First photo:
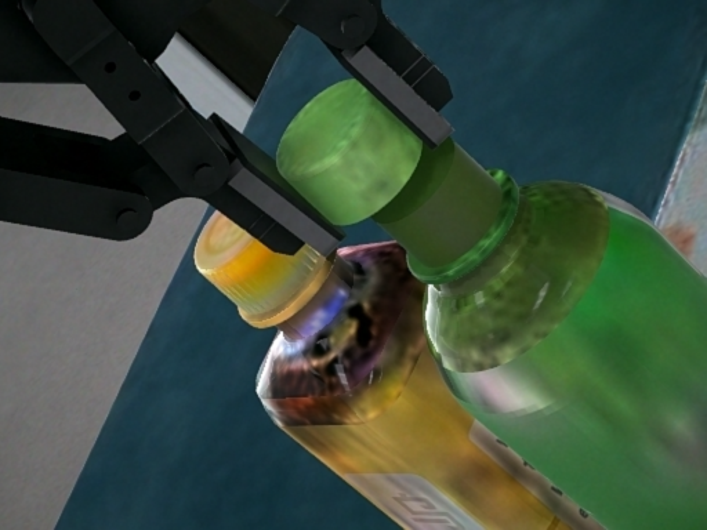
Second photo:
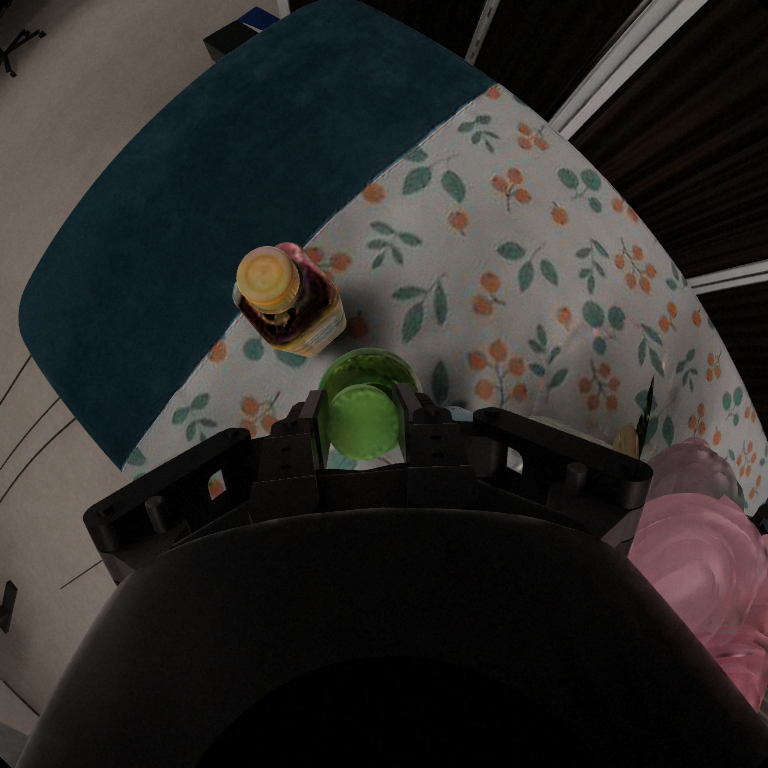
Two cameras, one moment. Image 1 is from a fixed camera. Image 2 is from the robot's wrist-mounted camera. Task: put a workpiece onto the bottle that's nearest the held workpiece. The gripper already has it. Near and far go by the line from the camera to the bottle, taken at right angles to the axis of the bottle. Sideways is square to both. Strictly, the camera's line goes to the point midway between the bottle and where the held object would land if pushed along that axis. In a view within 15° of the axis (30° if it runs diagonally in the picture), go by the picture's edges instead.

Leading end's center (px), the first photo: (372, 175)
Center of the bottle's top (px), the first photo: (411, 178)
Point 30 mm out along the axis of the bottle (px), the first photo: (324, 97)
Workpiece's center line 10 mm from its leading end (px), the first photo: (344, 147)
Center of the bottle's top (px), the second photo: (373, 412)
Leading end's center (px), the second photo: (361, 418)
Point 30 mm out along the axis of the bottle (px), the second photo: (375, 422)
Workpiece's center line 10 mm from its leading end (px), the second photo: (362, 421)
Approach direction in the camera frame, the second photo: [-0.06, -0.05, 1.00]
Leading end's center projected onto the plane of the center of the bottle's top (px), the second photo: (361, 415)
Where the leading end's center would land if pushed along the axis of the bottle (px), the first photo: (395, 196)

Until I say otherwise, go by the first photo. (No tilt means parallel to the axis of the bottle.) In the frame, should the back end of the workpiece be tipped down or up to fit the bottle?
down

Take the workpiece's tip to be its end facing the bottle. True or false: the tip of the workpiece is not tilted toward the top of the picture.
True

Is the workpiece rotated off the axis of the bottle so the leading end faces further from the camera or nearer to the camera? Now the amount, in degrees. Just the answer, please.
1° further

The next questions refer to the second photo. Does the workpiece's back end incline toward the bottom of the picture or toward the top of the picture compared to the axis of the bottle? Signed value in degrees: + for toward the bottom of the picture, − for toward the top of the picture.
1

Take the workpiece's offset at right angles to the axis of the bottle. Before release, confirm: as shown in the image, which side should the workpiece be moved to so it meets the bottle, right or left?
Right
